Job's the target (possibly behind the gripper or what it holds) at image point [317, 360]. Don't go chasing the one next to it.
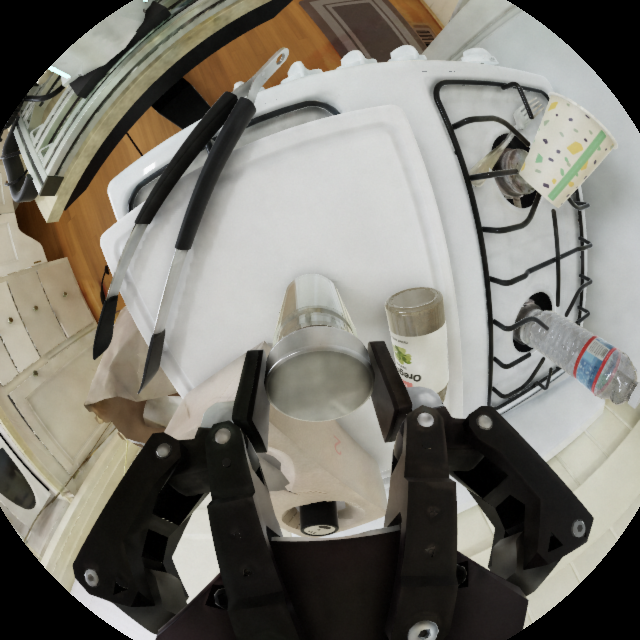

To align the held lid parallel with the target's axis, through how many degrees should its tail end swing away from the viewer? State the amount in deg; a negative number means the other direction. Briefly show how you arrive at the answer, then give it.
Leading end at (318, 368)
10 mm back along its center line: (319, 385)
If it were straight, that would be at (319, 382)
The difference has a component of 3.7 px away from the viewer
At about 2.0 px/mm, that's 3.7 / 2.0 = 1.8 mm
Its tail end leans asin(1.8 / 10) = 10° that way, so its leading end points toward the viewer
Answer: -10
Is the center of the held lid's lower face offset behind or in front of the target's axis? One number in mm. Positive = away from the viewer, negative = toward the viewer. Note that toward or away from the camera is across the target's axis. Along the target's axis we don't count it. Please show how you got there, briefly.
Leading end at (318, 368), target at (317, 360)
Gap along the axis ≈ 6.5 mm
Pushed straight on, it lands at (317, 360)
Its miss has a component of 0.3 px away from the viewer
Scale that way ≈ 1.89 px/mm
Offset = 0.3 / 1.89 = 0.2 mm
Answer: 0.2
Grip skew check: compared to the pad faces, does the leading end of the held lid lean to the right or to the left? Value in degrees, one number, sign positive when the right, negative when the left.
0
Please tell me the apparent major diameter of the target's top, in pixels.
85 px
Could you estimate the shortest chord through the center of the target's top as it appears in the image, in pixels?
73 px
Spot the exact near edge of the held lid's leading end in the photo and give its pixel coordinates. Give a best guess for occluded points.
(314, 325)
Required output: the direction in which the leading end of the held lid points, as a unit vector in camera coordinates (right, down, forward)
[-0.07, -0.54, 0.84]
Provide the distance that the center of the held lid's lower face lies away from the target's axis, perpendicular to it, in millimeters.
0.2 mm
